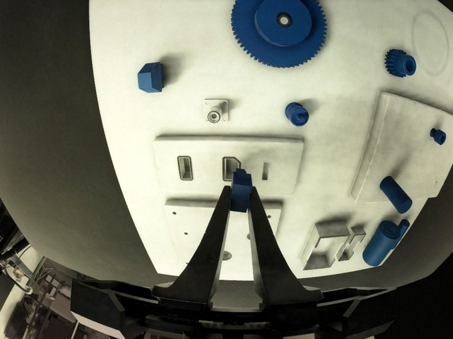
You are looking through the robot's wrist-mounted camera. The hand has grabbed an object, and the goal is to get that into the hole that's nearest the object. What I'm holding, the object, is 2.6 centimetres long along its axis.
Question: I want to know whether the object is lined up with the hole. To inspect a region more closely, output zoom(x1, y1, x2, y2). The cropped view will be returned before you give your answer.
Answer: zoom(190, 120, 290, 220)
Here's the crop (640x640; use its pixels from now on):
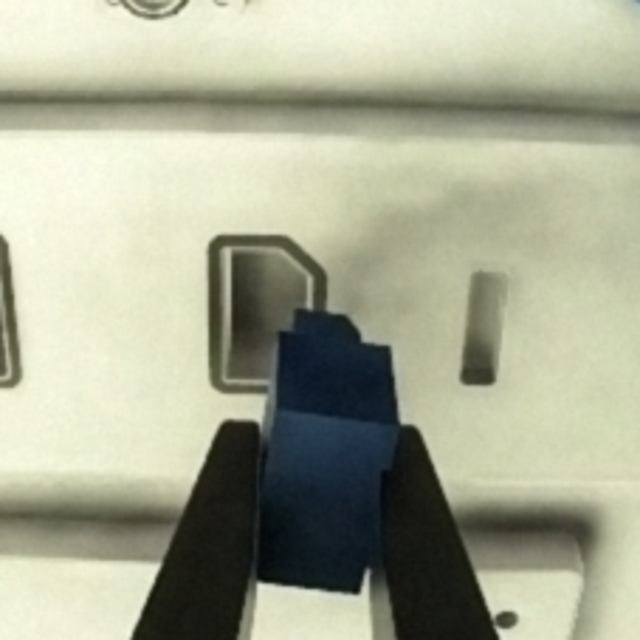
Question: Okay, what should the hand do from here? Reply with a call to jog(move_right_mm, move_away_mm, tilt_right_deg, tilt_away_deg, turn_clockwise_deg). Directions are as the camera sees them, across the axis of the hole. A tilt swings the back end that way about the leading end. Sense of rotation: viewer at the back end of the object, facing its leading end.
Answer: jog(-6.2, -1.4, 0, 4, 0)
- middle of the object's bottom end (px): (317, 375)
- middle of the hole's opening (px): (267, 318)
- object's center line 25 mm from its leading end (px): (319, 500)
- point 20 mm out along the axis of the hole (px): (261, 414)
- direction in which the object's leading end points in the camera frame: [0.05, -0.46, 0.89]
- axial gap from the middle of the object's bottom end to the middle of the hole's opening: 10.2 mm
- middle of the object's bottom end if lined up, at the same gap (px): (264, 364)
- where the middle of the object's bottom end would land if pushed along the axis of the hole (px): (317, 328)
